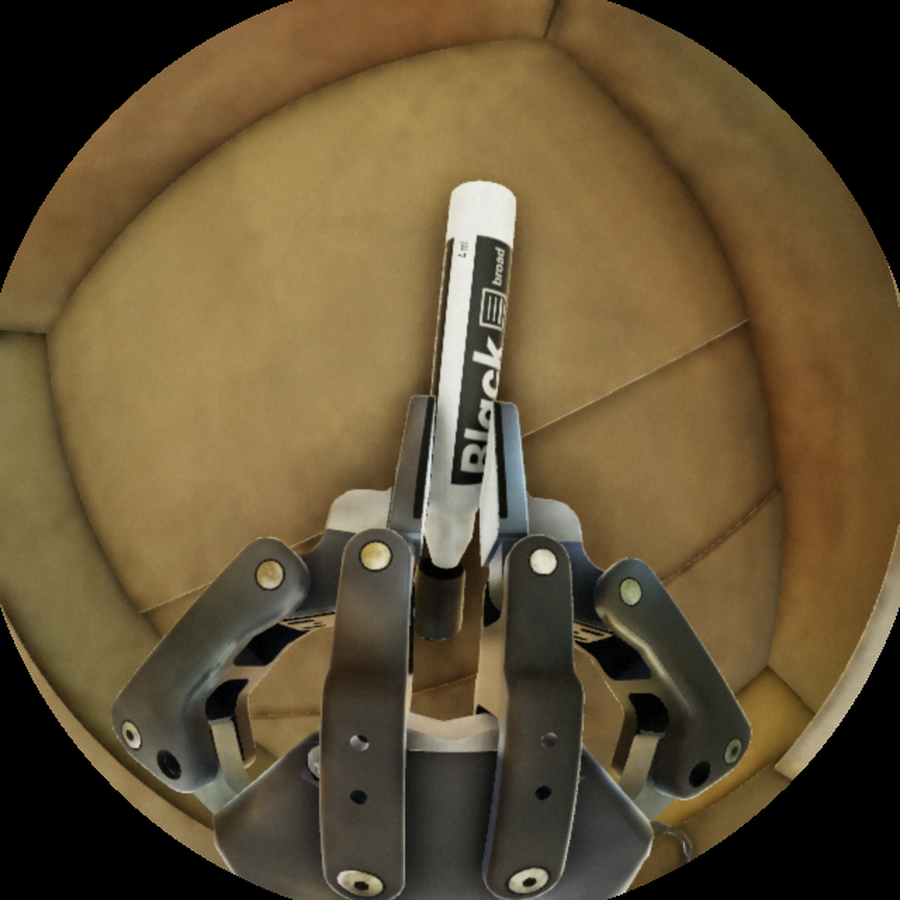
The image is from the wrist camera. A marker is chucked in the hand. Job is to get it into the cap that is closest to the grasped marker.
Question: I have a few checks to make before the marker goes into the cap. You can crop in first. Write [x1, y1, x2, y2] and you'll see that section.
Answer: [340, 380, 570, 610]
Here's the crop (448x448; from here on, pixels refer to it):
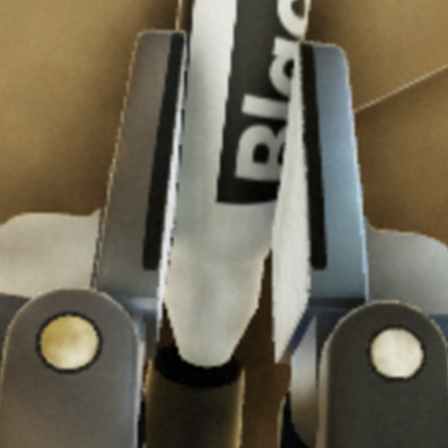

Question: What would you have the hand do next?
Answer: Swing the marker's rear end 4° further from the camera, pivoting on its leading end. Shift the marker 0.9 mm to the left. Then slide it straight in.

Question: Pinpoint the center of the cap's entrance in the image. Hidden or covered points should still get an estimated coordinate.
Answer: [197, 365]

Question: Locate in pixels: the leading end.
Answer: [204, 352]

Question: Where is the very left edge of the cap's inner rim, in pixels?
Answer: [152, 359]

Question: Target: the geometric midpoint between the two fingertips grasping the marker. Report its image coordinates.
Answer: [234, 87]

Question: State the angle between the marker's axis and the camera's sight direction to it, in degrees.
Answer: 58°

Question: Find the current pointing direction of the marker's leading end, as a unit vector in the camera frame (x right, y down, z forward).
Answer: [-0.10, 0.97, 0.22]

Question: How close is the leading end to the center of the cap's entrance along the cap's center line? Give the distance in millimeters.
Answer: 2.7 mm

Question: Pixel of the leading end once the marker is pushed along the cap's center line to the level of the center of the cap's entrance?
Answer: [202, 367]

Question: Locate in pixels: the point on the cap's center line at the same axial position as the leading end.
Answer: [199, 351]
